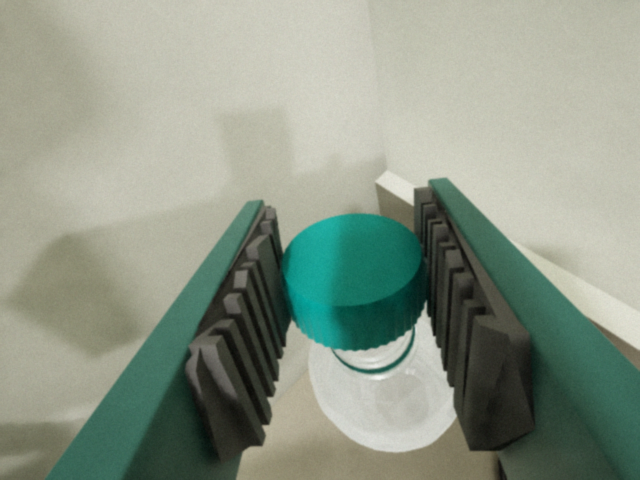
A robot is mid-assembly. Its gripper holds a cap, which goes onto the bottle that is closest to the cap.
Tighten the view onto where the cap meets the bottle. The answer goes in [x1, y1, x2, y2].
[210, 130, 500, 420]
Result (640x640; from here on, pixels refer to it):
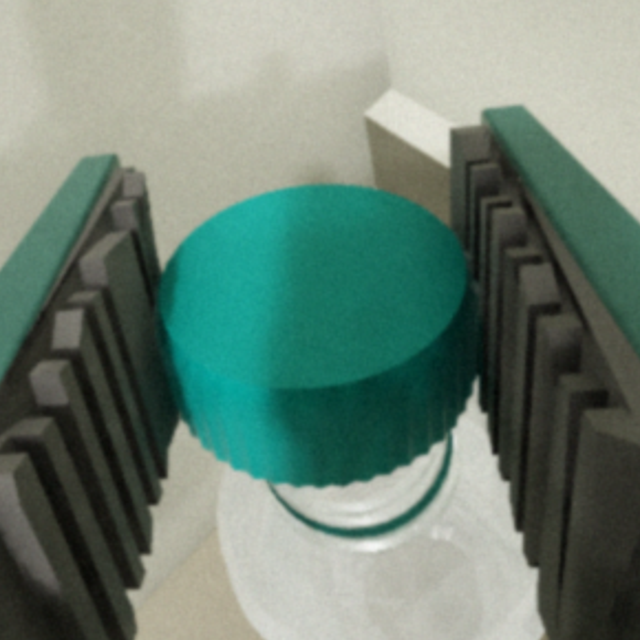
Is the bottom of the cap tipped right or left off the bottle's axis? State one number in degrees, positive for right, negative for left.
-11
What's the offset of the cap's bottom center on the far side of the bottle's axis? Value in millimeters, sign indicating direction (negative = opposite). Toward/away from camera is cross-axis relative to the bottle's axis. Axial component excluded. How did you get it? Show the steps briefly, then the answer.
Bottom at [319, 355], bottle at [341, 411]
Gap along the axis ≈ 27.9 mm
Pushed straight on, it lands at [352, 429]
Its miss has a component of 21.0 px towards the camera
Scale that way ≈ 7.07 px/mm
Offset = 21.0 / 7.07 = 3.0 mm
Answer: -3.0
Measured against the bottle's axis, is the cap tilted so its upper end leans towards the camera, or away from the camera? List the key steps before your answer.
Bottom at [319, 355]
10 mm back along its center line: [309, 285]
If it were straight, that would be at [302, 316]
The difference has a component of 28.5 px away from the camera
At about 9.25 px/mm, that's 28.5 / 9.25 = 3.1 mm
Its upper end leans asin(3.1 / 10) = 18° that way, so its bottom points towards the camera
Answer: away
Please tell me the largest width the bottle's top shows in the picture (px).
199
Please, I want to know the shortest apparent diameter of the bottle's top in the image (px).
194
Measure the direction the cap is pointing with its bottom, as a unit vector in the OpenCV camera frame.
[0.16, 0.78, 0.61]
